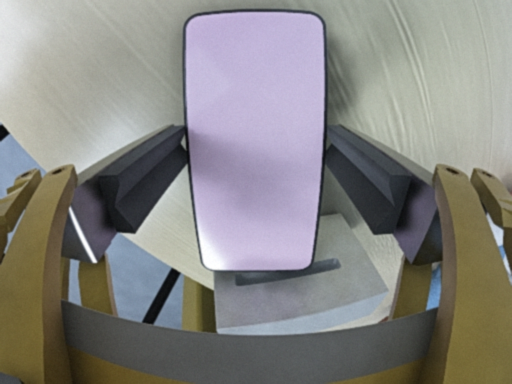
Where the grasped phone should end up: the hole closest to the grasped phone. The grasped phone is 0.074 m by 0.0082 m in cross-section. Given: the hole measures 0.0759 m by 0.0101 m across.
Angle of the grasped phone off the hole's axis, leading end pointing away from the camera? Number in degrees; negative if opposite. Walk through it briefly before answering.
Leading end at (257, 269)
50 mm back along its center line: (256, 200)
If it were straight, that would be at (256, 212)
The difference has a component of 13.4 px further from the camera
At about 1.15 px/mm, that's 13.4 / 1.15 = 11.7 mm
Its rear end leans asin(11.7 / 50) = 14° that way, so its leading end points nearer to the camera
Answer: -14

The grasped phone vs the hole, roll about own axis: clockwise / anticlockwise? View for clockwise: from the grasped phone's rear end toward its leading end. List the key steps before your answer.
Across its leading end, its midline runs from (208, 268) to (306, 268)
Matched to the hole, that would run from (207, 273) to (304, 263)
So it's rolled about 9° clockwise
Answer: Clockwise

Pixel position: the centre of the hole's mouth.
(290, 272)

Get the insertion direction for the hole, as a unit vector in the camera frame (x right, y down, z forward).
[0.01, 0.83, 0.56]

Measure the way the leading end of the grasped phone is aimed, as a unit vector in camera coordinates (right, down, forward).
[0.01, 0.94, 0.35]

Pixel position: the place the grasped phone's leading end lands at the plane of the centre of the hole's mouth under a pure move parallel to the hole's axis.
(257, 273)
